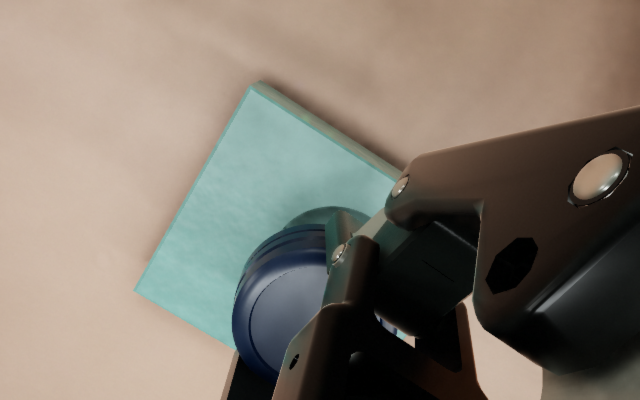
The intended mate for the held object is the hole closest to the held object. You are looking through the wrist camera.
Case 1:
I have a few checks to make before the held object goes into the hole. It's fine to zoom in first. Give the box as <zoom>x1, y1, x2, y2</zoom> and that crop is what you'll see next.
<zoom>170, 70, 490, 390</zoom>
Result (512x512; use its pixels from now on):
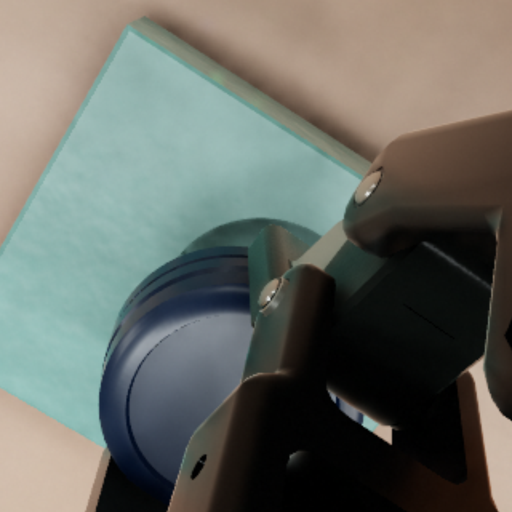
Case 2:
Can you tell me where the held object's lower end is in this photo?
[229, 357]
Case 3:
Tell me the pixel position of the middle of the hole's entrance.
[262, 315]
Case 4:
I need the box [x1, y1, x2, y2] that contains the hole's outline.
[161, 218, 366, 404]
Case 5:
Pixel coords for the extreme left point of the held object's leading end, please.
[110, 342]
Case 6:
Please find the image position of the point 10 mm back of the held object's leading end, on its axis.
[231, 383]
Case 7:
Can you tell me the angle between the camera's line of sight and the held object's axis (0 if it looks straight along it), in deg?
27
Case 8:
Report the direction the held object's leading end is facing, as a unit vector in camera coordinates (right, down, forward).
[-0.05, -0.29, 0.96]
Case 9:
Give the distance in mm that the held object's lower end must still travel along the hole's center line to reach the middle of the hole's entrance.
30.1 mm
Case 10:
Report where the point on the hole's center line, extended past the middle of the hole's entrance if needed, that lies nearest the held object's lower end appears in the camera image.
[252, 385]
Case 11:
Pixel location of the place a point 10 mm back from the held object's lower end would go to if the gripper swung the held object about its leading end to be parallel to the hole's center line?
[223, 385]
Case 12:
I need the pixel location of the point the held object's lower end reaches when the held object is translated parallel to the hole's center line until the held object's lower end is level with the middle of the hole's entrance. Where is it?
[243, 290]
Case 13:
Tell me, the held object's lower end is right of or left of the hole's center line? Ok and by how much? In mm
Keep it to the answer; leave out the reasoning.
5.3 mm left
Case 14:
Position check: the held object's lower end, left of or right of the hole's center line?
left
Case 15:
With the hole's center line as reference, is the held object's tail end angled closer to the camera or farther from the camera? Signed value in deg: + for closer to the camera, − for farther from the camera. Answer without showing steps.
3
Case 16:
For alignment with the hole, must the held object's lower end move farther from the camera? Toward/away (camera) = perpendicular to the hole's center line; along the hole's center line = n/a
yes
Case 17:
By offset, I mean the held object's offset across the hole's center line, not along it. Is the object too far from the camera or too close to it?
Too close to the camera, by 5.1 mm.
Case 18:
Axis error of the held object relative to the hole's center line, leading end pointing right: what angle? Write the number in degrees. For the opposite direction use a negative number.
-7
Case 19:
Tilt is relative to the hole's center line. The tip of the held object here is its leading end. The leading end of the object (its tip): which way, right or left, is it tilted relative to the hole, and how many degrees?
Left, 7°
